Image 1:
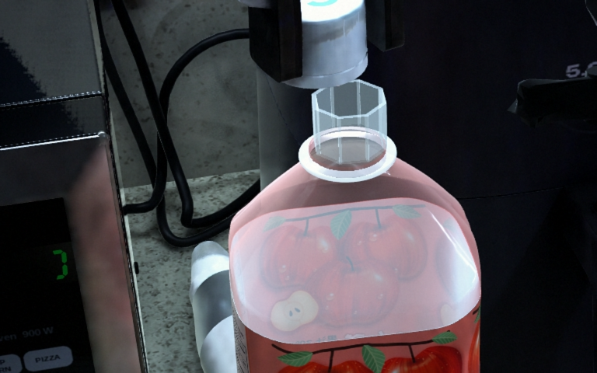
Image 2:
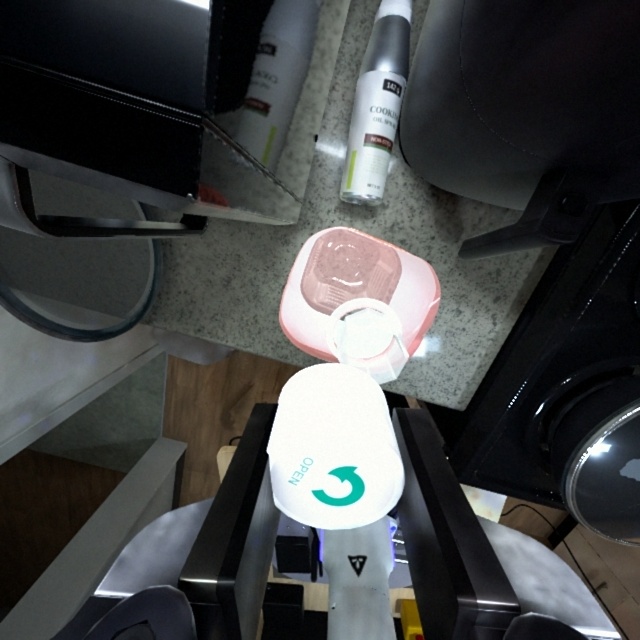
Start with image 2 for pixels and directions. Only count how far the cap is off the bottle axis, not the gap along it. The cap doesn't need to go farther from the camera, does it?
No, it doesn't.
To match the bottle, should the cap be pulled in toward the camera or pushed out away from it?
Pulled in
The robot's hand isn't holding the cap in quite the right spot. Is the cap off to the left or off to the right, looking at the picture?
It's off to the left.
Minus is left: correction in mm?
14.8 mm
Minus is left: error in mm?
-14.8 mm
